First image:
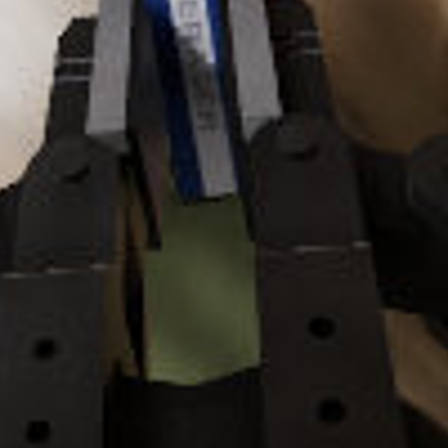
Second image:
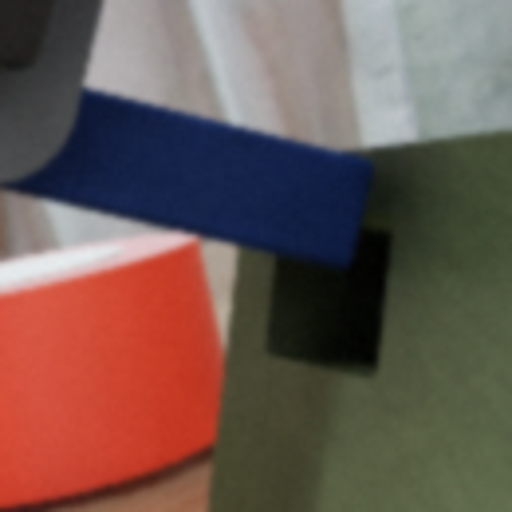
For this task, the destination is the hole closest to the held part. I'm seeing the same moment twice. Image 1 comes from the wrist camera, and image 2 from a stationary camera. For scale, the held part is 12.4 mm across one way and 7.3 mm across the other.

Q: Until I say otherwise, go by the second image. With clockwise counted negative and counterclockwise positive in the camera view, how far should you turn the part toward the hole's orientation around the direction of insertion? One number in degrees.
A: +5°

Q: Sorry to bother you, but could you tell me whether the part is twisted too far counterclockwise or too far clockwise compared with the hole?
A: Clockwise

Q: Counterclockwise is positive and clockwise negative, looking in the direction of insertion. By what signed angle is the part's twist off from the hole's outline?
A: -5°

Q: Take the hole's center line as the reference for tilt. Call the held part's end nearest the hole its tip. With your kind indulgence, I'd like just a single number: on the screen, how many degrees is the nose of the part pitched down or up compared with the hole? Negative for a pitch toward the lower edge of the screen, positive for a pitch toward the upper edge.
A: -5°

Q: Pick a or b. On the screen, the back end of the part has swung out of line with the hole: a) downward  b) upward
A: b

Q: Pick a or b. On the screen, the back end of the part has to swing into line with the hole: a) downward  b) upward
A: a

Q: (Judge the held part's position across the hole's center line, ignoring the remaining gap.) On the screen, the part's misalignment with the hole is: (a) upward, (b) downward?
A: (a) upward

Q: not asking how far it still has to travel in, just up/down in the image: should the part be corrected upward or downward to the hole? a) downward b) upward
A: a
